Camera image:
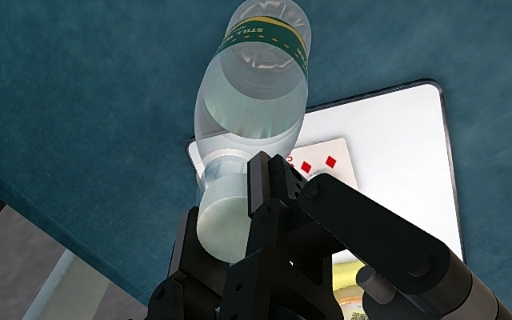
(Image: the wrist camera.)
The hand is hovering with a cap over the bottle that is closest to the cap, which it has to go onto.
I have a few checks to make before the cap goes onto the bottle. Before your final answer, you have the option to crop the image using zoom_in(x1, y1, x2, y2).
zoom_in(150, 140, 300, 290)
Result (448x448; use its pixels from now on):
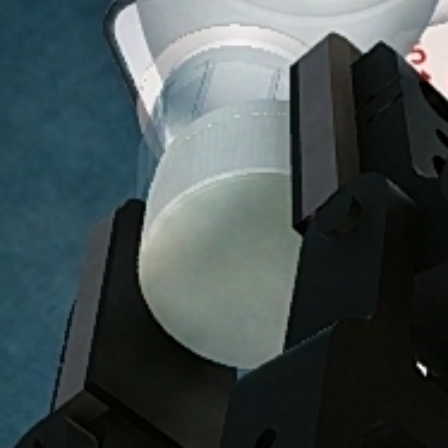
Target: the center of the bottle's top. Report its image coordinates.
(226, 190)
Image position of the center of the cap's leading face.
(269, 196)
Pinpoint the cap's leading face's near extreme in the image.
(292, 99)
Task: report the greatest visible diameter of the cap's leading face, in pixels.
234
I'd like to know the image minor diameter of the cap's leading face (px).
190
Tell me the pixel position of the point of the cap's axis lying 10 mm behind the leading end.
(268, 244)
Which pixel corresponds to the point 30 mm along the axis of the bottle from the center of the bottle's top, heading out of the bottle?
(186, 345)
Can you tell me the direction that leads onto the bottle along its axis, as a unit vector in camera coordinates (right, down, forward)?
[0.10, -0.53, 0.84]
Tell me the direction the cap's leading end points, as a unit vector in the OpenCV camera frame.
[-0.01, -0.51, 0.86]
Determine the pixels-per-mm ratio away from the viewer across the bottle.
5.9
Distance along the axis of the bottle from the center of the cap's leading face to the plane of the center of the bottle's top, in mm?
4.3 mm
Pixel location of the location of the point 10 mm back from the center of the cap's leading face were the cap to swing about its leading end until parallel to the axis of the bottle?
(259, 245)
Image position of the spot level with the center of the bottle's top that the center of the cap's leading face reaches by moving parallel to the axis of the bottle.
(274, 177)
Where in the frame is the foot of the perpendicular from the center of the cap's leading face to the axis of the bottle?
(220, 210)
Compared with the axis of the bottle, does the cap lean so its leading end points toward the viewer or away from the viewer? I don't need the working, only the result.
Away
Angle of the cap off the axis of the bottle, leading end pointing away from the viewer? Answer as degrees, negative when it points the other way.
+3.1
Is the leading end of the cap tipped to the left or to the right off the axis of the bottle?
Left
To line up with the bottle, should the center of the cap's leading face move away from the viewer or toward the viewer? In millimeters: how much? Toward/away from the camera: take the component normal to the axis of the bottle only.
4.0 mm away
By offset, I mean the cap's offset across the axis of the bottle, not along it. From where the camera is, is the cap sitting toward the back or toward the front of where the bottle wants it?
front
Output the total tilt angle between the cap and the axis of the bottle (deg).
6.4
